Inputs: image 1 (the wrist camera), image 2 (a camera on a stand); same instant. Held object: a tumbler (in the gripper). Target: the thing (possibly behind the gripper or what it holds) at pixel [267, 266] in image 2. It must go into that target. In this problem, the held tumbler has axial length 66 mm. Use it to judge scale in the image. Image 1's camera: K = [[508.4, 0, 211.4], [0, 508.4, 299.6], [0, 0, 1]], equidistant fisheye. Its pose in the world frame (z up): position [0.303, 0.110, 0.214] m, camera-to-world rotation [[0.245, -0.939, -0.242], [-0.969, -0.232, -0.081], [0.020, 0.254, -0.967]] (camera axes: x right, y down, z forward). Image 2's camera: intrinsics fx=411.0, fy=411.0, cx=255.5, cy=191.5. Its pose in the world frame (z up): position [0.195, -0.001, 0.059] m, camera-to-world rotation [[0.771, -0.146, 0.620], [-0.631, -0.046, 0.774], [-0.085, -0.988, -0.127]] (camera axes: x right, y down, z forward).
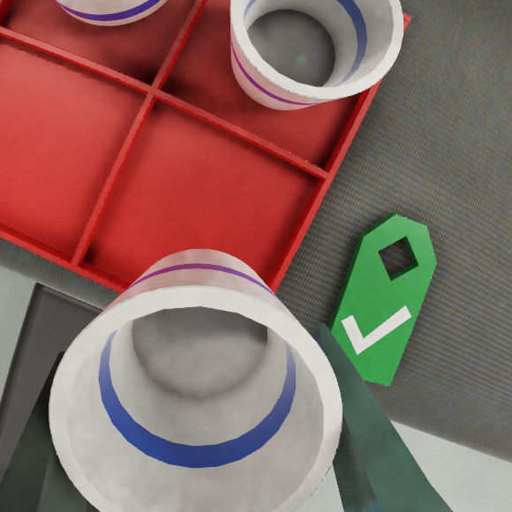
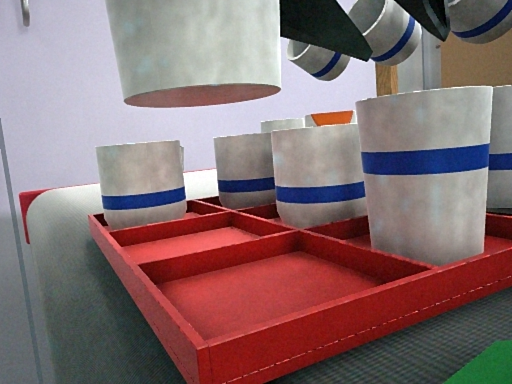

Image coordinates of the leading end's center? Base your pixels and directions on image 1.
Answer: (200, 322)
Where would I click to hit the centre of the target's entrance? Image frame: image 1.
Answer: (199, 221)
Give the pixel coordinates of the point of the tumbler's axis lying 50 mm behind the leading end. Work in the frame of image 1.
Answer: (196, 394)
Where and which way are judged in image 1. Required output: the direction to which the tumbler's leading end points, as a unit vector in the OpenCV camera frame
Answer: [-0.01, -0.25, 0.97]
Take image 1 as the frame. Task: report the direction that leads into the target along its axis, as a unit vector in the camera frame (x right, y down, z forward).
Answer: [-0.02, -0.25, 0.97]
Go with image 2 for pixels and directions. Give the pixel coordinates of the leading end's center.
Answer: (204, 97)
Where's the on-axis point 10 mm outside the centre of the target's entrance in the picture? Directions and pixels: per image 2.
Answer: (265, 238)
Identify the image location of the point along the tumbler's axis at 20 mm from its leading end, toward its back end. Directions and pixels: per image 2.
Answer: (196, 25)
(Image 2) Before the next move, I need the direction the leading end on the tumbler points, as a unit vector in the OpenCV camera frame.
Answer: [0.09, 0.99, 0.11]
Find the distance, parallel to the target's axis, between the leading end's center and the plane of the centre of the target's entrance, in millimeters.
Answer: 57.1 mm
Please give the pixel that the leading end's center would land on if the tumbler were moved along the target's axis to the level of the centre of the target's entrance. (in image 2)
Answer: (223, 289)
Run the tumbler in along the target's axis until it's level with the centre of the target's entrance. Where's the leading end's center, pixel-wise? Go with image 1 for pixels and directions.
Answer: (200, 280)
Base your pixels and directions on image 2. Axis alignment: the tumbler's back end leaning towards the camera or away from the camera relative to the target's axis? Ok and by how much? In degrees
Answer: Away, 1°
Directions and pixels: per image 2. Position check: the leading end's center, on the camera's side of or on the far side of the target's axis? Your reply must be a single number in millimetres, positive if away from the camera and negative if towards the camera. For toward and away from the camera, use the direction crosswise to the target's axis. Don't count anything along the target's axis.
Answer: -18.8
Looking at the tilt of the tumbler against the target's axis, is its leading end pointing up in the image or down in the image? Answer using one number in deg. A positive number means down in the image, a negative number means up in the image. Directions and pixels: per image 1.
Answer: 0
